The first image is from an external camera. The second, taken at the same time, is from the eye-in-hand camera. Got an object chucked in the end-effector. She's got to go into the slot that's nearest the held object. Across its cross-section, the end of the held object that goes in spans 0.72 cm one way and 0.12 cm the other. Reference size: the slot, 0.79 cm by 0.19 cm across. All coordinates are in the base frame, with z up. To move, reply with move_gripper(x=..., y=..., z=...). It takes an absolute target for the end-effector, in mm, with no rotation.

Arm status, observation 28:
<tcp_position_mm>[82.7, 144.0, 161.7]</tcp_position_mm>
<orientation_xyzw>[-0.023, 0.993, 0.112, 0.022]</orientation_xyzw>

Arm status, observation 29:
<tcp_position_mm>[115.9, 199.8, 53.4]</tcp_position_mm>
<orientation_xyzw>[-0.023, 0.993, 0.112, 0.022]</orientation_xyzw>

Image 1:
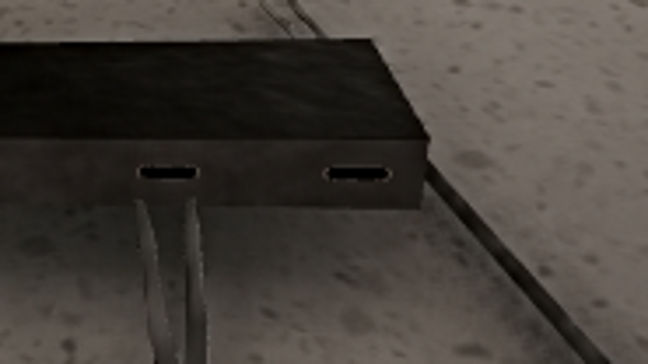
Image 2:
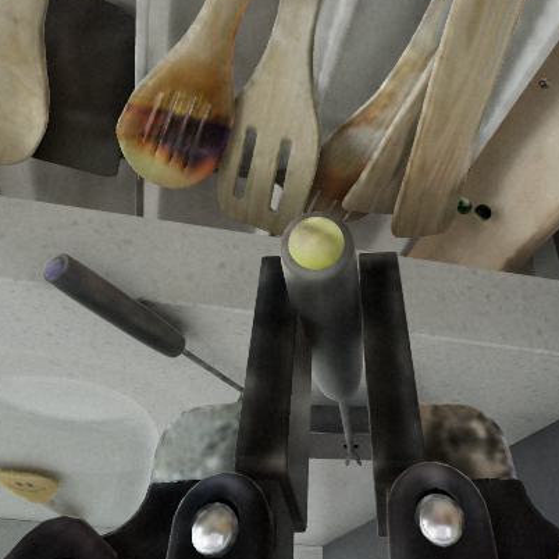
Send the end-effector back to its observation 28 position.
move_gripper(x=82.7, y=144.0, z=161.7)
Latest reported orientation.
[-0.023, 0.993, 0.112, 0.022]
